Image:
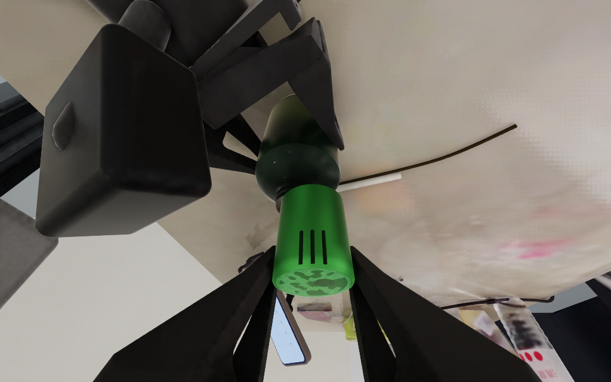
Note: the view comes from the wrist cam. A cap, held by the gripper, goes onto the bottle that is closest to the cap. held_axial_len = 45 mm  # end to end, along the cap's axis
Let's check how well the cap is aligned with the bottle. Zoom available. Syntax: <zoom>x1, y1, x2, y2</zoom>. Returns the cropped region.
<zoom>200, 150, 390, 340</zoom>
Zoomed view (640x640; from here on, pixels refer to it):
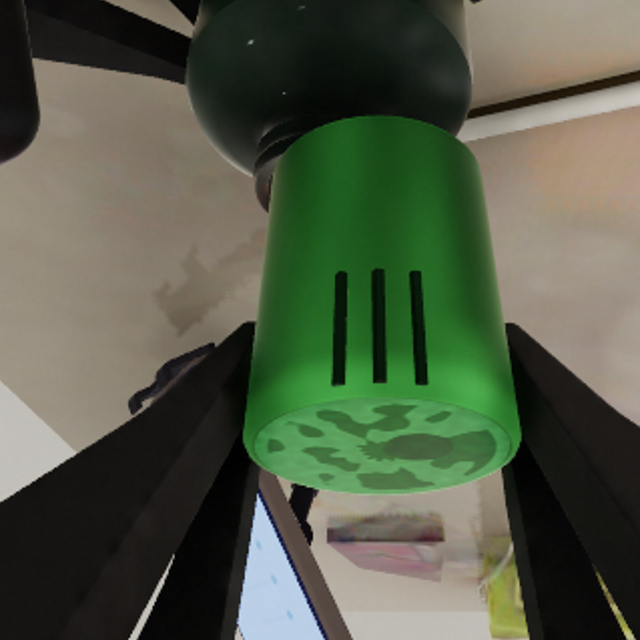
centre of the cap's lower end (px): [377, 187]
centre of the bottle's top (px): [321, 197]
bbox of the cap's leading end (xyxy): [272, 113, 482, 248]
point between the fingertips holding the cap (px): [379, 354]
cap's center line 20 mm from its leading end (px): [378, 286]
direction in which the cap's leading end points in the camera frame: [0.01, -0.72, 0.69]
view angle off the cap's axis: 50°
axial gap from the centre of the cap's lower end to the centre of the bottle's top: 3.5 mm
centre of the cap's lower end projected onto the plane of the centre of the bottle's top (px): [377, 172]
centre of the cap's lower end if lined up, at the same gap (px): [320, 212]
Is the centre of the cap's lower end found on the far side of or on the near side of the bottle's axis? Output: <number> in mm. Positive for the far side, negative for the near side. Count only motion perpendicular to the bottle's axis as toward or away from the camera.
-7.6
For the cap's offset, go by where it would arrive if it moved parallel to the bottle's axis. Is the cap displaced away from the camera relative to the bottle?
No
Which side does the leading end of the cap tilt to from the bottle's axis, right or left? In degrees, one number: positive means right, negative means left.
-1
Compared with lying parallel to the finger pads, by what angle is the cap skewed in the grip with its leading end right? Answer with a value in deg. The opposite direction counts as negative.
0
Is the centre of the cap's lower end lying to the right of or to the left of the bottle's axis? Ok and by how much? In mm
9.9 mm right
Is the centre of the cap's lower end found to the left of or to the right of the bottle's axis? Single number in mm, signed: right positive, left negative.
9.9
